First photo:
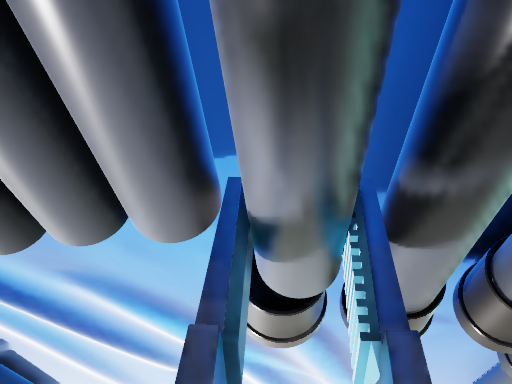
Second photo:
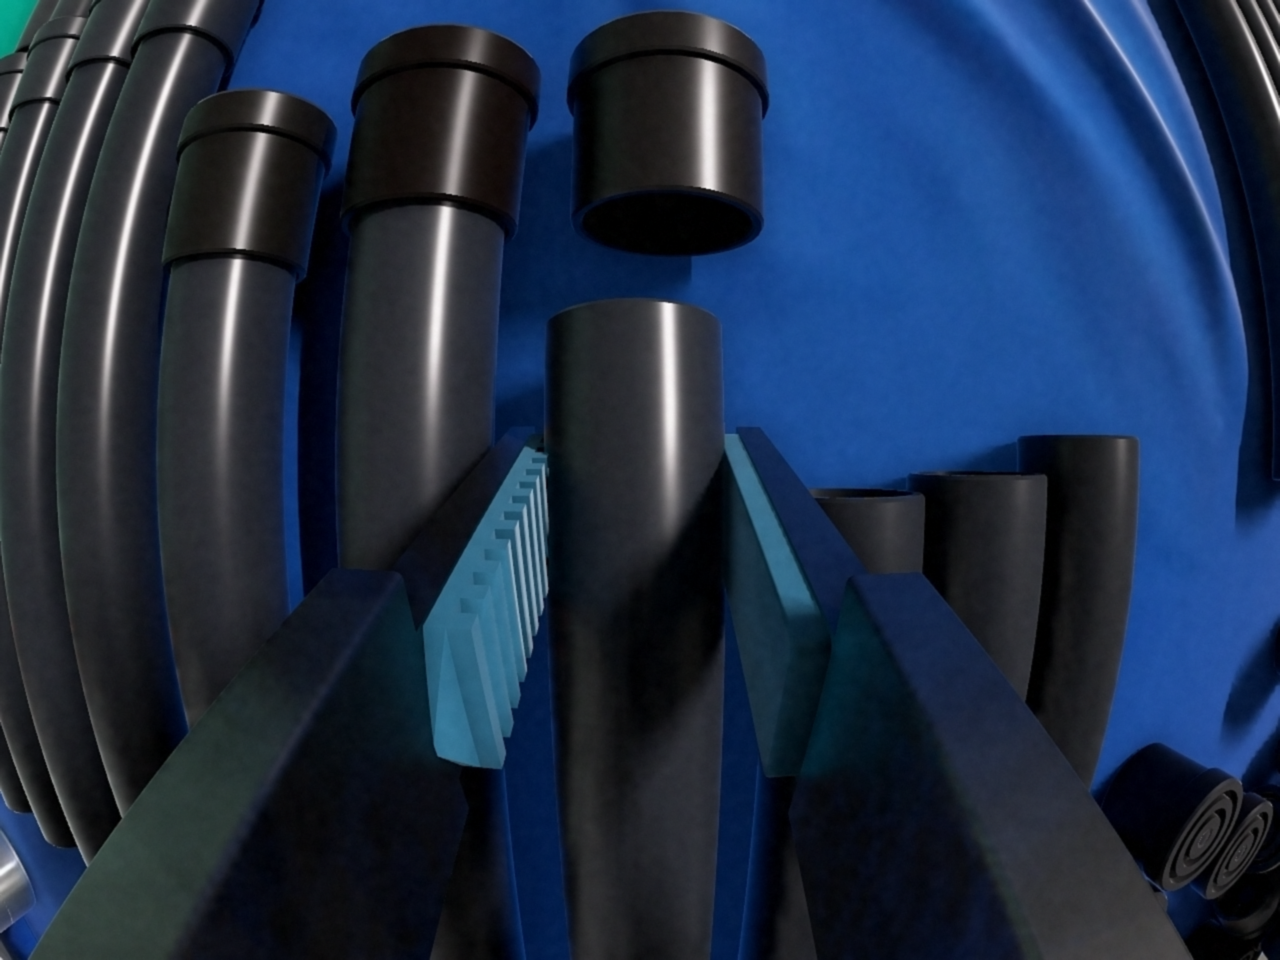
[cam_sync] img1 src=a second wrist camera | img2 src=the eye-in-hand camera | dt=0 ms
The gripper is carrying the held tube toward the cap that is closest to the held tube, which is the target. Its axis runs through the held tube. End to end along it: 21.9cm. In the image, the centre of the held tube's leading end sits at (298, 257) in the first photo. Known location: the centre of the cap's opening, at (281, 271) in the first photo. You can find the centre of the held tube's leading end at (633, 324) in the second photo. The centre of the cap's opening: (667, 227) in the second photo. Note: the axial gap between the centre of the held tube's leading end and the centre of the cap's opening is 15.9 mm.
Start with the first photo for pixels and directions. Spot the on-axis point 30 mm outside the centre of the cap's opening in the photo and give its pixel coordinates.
(283, 229)
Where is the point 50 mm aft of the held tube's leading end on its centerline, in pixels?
(300, 177)
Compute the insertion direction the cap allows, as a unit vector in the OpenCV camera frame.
[0.03, 0.51, 0.86]
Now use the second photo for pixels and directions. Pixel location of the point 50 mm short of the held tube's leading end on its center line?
(636, 674)
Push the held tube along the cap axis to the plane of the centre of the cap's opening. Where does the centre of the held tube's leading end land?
(635, 222)
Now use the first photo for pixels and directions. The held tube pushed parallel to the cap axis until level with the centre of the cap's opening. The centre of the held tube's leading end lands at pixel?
(296, 277)
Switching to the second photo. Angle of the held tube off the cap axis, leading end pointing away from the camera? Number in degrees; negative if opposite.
4
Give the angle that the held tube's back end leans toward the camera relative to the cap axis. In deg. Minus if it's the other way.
4
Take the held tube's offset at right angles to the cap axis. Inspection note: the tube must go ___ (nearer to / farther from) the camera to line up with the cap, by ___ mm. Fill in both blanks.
Farther from, 2 mm
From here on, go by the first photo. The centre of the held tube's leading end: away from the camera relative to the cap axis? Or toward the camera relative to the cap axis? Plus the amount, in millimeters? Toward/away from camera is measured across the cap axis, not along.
Toward, 2 mm
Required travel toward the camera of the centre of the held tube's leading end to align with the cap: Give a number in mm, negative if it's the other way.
-2
